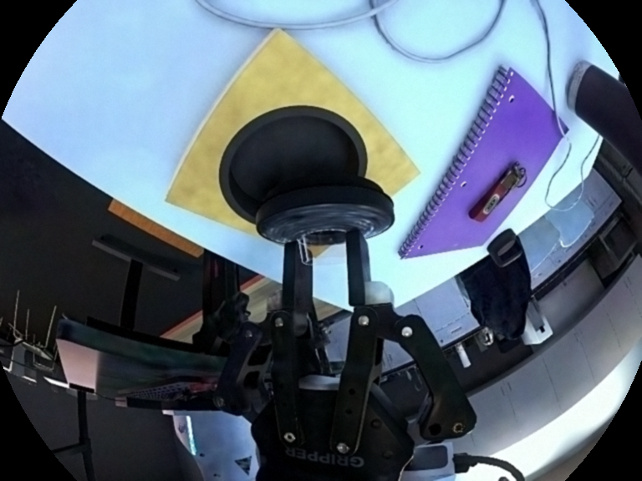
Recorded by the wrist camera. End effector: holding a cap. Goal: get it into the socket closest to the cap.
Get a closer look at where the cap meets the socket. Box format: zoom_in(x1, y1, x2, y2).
zoom_in(190, 30, 490, 330)
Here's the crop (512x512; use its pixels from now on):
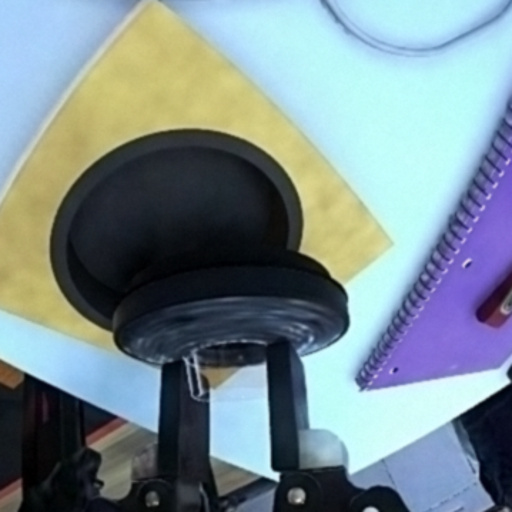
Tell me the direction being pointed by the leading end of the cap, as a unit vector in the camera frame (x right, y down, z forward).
[-0.06, -0.97, 0.25]
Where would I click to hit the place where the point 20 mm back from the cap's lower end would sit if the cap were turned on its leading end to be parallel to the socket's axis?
(246, 340)
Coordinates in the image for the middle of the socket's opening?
(181, 252)
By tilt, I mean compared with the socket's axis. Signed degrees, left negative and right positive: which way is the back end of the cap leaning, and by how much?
-14°
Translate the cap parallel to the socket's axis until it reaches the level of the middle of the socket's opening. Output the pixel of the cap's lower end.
(218, 268)
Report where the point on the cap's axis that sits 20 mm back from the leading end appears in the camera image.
(233, 354)
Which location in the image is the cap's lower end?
(229, 297)
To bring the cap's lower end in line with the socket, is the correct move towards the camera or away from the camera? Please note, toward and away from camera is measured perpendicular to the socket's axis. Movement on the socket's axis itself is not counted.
towards
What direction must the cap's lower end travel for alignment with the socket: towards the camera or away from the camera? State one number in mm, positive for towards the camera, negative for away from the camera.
12.4
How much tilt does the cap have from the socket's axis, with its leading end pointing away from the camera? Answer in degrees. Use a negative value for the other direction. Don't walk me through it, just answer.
-21
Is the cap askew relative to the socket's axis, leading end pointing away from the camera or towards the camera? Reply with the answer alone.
towards
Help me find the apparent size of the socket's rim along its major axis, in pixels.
226
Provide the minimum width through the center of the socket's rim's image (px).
180
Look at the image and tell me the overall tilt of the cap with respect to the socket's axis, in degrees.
25
